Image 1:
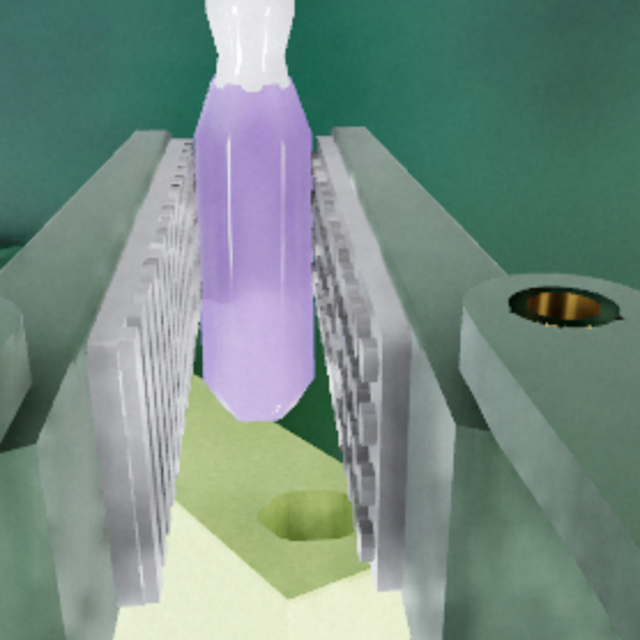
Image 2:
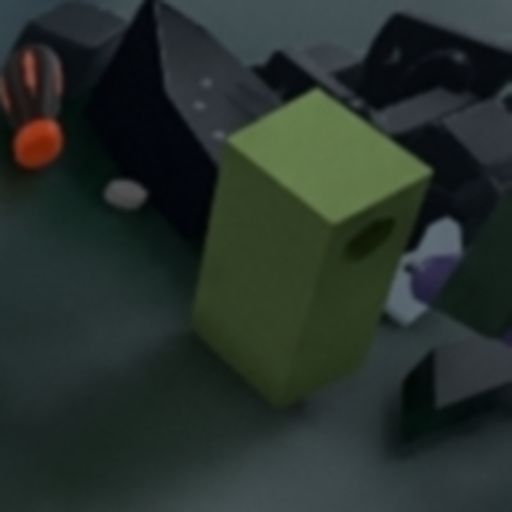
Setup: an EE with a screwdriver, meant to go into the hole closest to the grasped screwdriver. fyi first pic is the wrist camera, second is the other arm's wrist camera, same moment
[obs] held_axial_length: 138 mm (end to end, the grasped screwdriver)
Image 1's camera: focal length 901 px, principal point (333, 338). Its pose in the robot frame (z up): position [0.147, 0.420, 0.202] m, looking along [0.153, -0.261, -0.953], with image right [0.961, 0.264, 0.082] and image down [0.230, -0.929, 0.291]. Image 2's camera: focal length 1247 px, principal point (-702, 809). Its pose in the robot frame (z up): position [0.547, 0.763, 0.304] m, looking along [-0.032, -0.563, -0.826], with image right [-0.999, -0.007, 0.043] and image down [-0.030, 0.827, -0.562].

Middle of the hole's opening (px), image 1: (312, 514)
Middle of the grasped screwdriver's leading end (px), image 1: (259, 404)
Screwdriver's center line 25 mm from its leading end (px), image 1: (256, 248)
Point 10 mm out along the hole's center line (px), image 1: (312, 455)
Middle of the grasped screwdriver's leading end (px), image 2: (424, 270)
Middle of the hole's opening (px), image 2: (367, 240)
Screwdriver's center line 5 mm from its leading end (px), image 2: (437, 276)
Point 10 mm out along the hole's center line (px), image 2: (389, 257)
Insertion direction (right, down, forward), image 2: [-0.26, -0.80, 0.53]
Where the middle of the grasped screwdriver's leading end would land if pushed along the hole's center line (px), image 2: (385, 239)
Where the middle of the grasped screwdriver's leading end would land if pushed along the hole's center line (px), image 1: (263, 514)
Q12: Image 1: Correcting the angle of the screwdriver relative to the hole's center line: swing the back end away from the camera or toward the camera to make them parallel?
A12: Away
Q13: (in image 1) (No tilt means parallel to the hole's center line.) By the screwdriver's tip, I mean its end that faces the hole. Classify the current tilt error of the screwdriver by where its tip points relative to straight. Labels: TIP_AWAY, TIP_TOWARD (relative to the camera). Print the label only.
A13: TIP_AWAY
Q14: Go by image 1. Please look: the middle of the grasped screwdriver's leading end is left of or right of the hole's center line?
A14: Left
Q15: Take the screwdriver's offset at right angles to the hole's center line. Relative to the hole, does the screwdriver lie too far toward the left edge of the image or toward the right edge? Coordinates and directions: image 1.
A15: It lies too far toward the left edge.
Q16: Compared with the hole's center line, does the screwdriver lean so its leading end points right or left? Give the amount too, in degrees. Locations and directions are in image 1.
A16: 1 degree left
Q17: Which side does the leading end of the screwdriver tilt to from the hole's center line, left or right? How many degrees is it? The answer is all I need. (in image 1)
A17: 1 degree left
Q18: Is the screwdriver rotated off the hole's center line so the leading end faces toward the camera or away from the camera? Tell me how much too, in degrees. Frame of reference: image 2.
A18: 4 degrees away
